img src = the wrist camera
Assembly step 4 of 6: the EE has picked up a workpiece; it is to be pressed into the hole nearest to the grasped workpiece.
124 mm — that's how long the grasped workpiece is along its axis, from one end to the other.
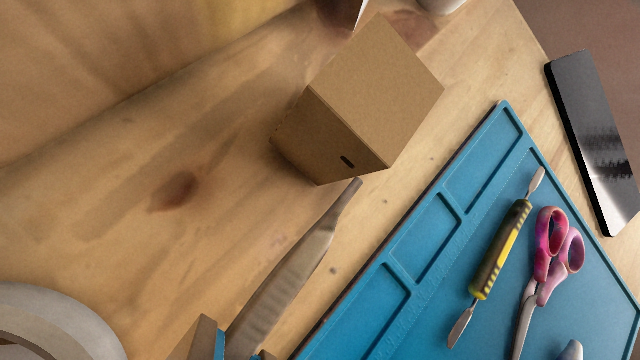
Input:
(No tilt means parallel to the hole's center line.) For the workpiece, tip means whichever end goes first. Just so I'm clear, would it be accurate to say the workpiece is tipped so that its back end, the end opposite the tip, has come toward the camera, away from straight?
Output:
No

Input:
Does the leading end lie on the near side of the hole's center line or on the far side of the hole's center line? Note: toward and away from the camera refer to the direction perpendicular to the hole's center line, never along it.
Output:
near side

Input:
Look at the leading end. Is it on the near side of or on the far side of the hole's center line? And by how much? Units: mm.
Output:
3.5 mm to the near side

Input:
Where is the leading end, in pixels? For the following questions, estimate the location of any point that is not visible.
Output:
(360, 178)

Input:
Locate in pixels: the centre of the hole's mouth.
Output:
(347, 162)

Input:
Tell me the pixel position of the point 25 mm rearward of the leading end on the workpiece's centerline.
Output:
(315, 238)

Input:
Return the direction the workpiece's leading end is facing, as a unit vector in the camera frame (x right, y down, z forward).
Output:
[0.60, -0.77, 0.19]

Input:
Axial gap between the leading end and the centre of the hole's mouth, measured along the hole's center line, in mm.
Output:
3.7 mm

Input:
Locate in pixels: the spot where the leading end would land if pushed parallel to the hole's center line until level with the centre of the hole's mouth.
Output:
(365, 170)

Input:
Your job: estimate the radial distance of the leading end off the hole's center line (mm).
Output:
7.7
